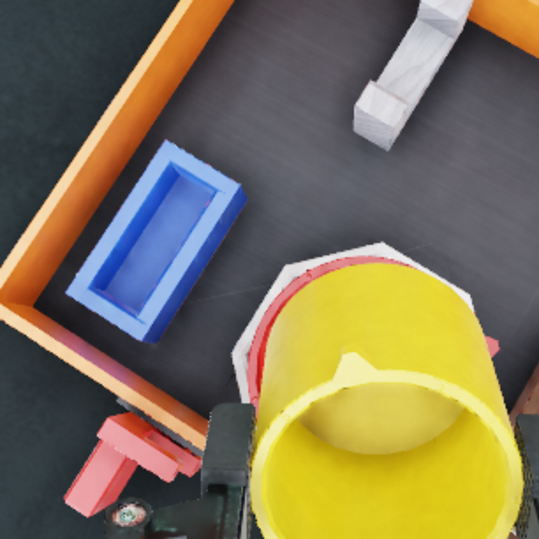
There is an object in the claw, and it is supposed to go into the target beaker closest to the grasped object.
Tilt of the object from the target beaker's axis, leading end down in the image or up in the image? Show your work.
Leading end at [375, 363]
30 mm back along its center line: [382, 446]
If it were straight, that would be at [383, 362]
The difference has a component of 84.0 px down in the image
At about 5.5 px/mm, that's 84.0 / 5.5 = 15.3 mm
Its tail end leans asin(15.3 / 30) = 31° that way, so its leading end points up in the image
Final answer: up
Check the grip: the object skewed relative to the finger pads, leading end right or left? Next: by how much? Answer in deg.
0°
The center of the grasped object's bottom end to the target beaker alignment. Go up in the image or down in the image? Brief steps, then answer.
Leading end at [375, 363], target beaker at [365, 374]
Gap along the axis ≈ 18.5 mm
Pushed straight in, it lands at [372, 363]
Its miss has a component of 11.3 px up in the image
Scale that way ≈ 4.33 px/mm
Offset = 11.3 / 4.33 = 2.6 mm
Final answer: down
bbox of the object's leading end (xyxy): [265, 262, 486, 456]
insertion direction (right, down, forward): [0.03, 0.20, 0.98]
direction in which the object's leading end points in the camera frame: [0.03, -0.33, 0.94]
